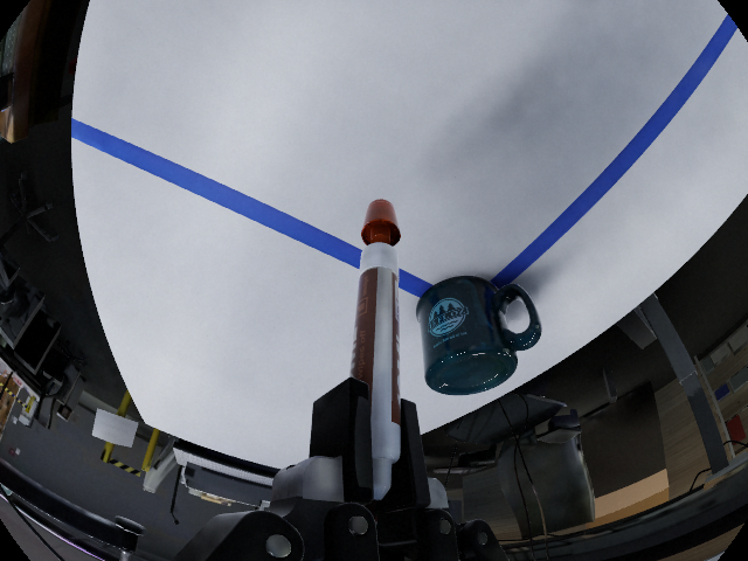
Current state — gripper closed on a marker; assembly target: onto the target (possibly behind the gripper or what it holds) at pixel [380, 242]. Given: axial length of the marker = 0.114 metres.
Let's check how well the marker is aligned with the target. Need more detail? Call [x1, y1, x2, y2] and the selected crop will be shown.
[320, 200, 440, 320]
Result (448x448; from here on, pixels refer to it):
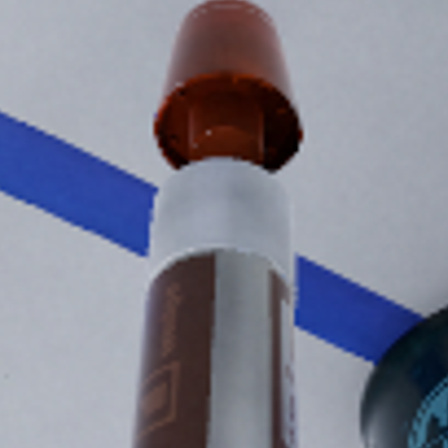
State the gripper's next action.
Shift the marker 8 mm to the near side. Then slide it straight on.
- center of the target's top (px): (225, 157)
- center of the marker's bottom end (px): (223, 212)
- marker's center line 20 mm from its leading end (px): (218, 324)
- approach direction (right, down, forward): [0.03, -0.69, 0.72]
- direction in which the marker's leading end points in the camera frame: [0.04, -0.70, 0.71]
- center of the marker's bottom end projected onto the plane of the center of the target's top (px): (223, 208)
